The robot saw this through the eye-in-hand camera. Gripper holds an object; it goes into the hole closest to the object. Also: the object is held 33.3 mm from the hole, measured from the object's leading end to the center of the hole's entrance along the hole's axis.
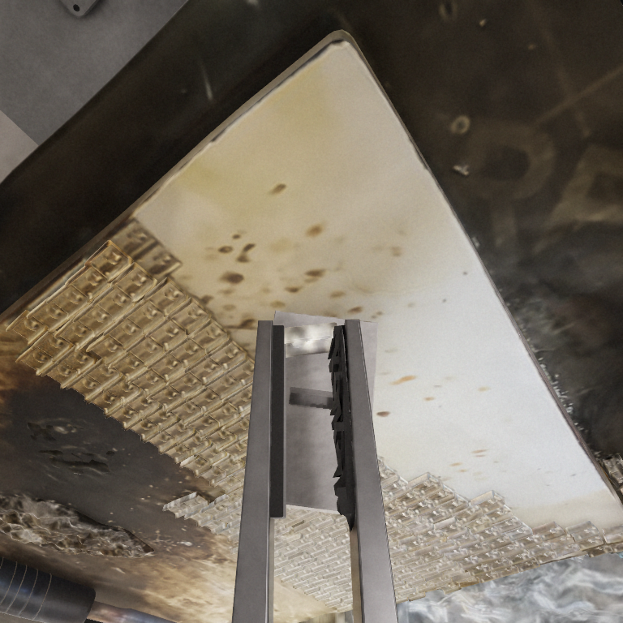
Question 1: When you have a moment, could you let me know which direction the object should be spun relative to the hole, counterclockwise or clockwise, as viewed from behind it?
Clockwise
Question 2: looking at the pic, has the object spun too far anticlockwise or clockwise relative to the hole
anticlockwise
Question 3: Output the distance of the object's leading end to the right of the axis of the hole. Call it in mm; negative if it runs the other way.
-2.6
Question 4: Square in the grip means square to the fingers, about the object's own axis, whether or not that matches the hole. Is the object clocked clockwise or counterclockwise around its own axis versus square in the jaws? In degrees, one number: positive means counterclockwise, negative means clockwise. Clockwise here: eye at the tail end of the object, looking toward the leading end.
+6
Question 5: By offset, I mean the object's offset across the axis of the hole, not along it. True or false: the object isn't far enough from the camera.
False
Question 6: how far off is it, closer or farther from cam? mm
farther, 6.2 mm
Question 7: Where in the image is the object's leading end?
[308, 348]
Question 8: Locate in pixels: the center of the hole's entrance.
[313, 398]
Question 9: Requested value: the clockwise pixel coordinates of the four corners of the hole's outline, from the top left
[289, 386], [338, 392], [336, 410], [287, 404]
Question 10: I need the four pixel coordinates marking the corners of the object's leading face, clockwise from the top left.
[281, 344], [333, 338], [336, 352], [282, 359]
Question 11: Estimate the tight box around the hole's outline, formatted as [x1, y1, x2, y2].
[287, 386, 338, 410]
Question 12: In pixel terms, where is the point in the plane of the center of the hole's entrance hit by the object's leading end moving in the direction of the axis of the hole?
[307, 380]
